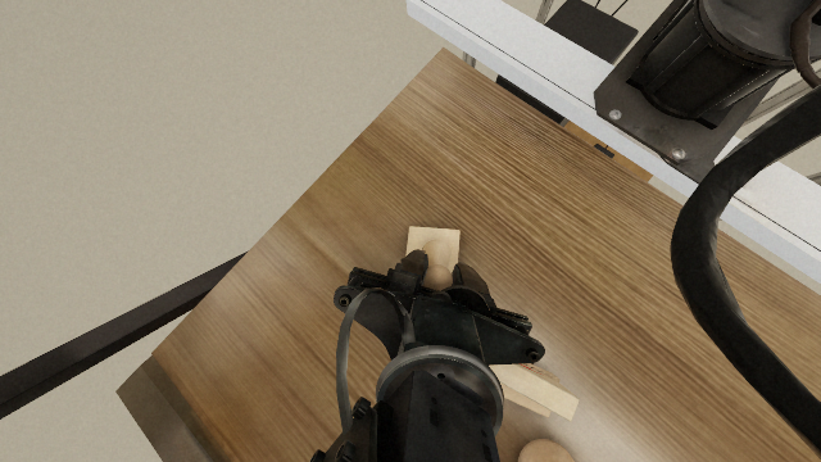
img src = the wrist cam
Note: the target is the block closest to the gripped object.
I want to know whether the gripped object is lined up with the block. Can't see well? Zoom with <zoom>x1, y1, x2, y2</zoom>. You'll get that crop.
<zoom>370, 180, 510, 320</zoom>
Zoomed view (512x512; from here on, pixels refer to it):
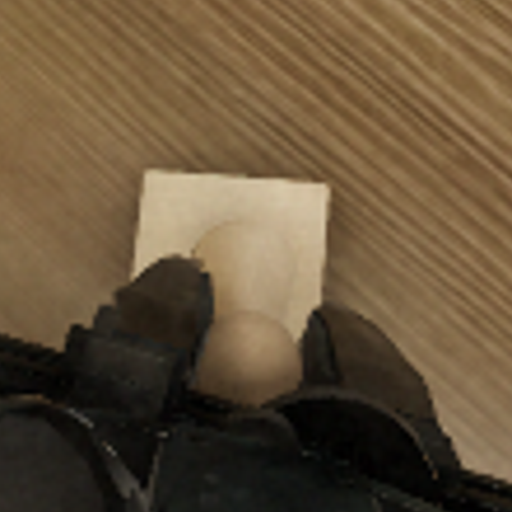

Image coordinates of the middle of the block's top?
(227, 265)

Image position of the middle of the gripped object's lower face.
(243, 269)

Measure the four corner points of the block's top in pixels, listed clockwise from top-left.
(143, 168), (329, 183), (316, 369), (123, 349)

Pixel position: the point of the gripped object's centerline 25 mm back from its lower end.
(244, 312)

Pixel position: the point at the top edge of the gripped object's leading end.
(242, 218)

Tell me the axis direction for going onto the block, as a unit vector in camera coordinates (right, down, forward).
[0.10, 0.20, 0.97]

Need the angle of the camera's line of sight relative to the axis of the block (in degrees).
7

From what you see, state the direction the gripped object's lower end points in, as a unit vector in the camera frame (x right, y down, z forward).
[0.09, -0.27, 0.96]

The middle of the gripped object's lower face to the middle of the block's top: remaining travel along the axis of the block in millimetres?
Hard to tell when looking along the axis: probably 0 to 19 mm. A look from the side would settle it.

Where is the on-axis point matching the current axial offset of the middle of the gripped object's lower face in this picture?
(226, 260)

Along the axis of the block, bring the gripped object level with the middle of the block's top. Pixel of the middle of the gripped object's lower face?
(244, 274)

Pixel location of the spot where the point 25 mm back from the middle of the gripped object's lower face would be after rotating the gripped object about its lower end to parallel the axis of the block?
(242, 254)

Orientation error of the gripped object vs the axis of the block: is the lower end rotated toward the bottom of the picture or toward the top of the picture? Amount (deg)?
27° up

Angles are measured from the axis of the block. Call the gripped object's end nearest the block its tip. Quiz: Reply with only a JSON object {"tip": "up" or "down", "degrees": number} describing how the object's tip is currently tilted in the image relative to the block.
{"tip": "up", "degrees": 27}

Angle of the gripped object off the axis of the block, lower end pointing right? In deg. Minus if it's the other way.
0

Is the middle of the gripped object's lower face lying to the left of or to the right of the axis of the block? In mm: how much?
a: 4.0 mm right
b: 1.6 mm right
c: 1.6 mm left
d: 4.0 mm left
a

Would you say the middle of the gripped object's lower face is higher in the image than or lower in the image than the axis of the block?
lower
